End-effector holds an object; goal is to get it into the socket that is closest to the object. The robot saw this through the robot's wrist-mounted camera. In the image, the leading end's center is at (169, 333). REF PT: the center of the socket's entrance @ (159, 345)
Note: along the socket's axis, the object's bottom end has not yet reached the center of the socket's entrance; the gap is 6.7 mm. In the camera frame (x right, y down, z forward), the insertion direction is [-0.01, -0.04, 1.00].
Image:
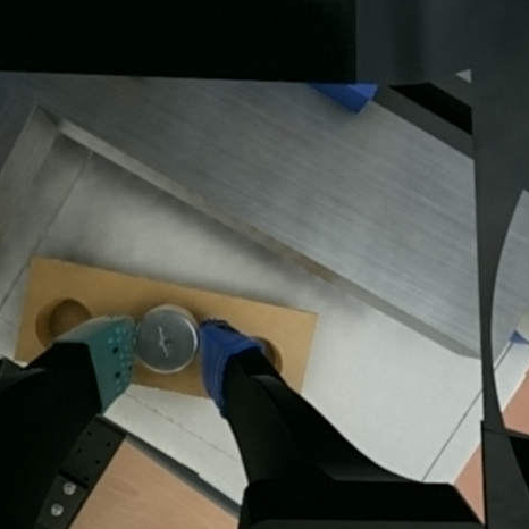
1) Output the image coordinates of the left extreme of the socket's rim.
(130, 346)

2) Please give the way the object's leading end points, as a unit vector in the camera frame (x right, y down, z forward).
[-0.01, -0.15, 0.99]

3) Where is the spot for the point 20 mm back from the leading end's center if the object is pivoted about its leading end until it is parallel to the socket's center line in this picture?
(163, 339)

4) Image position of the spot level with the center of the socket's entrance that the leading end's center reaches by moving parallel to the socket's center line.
(171, 331)

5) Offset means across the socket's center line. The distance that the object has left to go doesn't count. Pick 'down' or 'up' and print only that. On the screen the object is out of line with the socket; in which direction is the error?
up

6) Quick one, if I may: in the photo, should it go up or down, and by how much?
Down, 6.2 mm

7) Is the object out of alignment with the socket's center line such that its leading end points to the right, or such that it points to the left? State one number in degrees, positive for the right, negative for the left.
0

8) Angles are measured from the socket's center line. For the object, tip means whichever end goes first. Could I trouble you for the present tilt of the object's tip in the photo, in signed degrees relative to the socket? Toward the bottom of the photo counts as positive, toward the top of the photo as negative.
-6°
